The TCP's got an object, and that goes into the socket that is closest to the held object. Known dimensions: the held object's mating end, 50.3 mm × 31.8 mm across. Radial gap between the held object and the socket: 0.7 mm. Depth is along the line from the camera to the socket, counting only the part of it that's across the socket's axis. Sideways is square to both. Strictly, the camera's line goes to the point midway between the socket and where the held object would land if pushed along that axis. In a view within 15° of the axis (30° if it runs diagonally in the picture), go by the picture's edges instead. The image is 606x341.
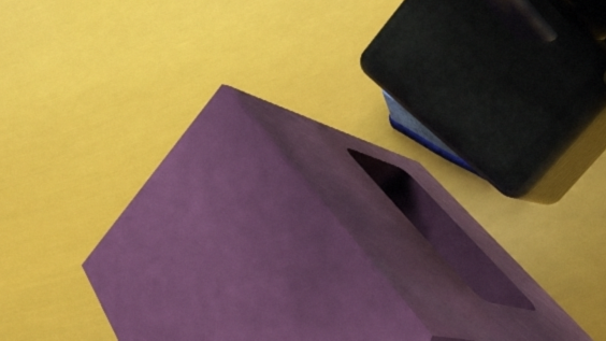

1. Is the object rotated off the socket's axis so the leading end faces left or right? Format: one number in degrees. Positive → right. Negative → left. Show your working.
Leading end at (447, 136)
30 mm back along its center line: (531, 37)
If it were straight, that would be at (533, 38)
The difference has a component of 2.4 px left
At about 4.58 px/mm, that's 2.4 / 4.58 = 0.5 mm
Its tail end leans asin(0.5 / 30) = 1° that way, so its leading end points right
Final answer: 1

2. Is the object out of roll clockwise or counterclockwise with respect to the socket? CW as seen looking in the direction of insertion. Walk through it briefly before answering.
Across its leading end, its midline runs from (378, 75) to (527, 206)
Matched to the socket, that would run from (384, 78) to (521, 205)
So it's rolled about 8° counterclockwise
Final answer: counterclockwise

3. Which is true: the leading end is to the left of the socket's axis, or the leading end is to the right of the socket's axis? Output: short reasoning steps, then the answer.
Leading end at (447, 136), socket at (438, 225)
Gap along the axis ≈ 20.0 mm
Pushed straight in, it lands at (393, 198)
Its miss has a component of 51.8 px left
Scale that way ≈ 4.3 px/mm
Offset = 51.8 / 4.3 = 12.0 mm
Final answer: left

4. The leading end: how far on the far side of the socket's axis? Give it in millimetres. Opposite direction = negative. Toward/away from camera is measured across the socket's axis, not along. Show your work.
Leading end at (447, 136), socket at (438, 225)
Gap along the axis ≈ 20.0 mm
Pushed straight in, it lands at (393, 198)
Its miss has a component of 8.6 px to the near side
Scale that way ≈ 0.93 px/mm
Offset = 8.6 / 0.93 = 9.2 mm
Final answer: -9.2

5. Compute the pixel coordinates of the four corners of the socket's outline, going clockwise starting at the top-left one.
(341, 144), (405, 169), (541, 312), (481, 300)

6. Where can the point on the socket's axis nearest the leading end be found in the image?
(491, 166)
